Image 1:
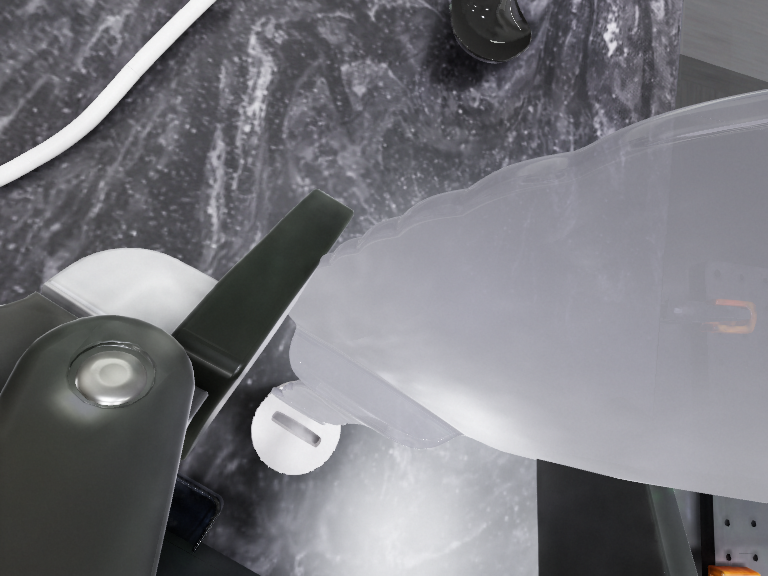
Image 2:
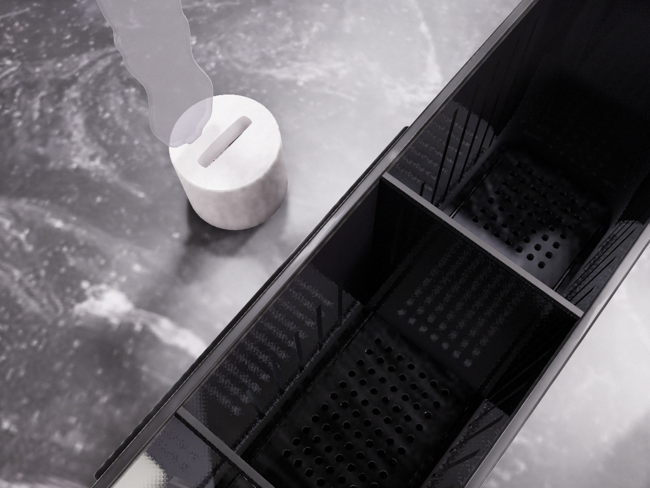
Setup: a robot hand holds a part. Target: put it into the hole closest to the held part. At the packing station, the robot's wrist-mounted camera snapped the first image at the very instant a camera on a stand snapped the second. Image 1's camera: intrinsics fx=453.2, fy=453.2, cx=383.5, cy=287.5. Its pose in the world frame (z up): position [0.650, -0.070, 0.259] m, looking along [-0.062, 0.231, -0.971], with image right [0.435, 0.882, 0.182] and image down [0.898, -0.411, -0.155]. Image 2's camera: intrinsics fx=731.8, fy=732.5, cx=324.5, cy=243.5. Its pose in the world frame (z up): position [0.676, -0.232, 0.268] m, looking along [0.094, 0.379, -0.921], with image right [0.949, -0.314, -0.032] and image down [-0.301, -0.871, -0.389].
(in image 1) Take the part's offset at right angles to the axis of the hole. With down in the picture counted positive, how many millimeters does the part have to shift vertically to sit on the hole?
10.8 mm

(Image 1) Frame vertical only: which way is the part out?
Toward the top

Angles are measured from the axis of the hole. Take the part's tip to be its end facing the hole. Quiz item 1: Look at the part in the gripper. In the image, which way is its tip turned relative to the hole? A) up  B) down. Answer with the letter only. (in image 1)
B

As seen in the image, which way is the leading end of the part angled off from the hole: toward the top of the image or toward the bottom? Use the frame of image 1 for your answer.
bottom

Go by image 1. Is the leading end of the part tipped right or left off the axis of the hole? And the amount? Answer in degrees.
9° left

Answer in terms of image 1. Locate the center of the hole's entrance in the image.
(296, 428)

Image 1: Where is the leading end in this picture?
(294, 405)

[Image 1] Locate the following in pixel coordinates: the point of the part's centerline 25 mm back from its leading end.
(303, 404)

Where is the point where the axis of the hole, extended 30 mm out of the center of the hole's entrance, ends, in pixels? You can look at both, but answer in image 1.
(296, 439)

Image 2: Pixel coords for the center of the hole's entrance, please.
(224, 141)

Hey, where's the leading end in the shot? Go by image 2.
(194, 139)

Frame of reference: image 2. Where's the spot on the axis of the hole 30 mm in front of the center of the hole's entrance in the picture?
(210, 94)

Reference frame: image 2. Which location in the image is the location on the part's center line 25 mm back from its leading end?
(174, 91)

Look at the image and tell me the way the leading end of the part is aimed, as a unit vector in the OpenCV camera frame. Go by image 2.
[0.12, 0.54, 0.83]

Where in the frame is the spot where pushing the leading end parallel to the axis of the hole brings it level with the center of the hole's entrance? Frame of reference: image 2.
(195, 141)

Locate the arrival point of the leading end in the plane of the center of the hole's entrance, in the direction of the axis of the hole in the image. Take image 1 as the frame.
(294, 405)

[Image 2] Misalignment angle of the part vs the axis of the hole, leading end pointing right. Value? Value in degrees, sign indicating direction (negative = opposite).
1

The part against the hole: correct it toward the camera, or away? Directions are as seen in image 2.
toward the camera

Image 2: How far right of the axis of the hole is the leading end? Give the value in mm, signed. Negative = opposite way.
-10.3

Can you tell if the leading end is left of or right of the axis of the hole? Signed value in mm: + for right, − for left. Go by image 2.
-10.3
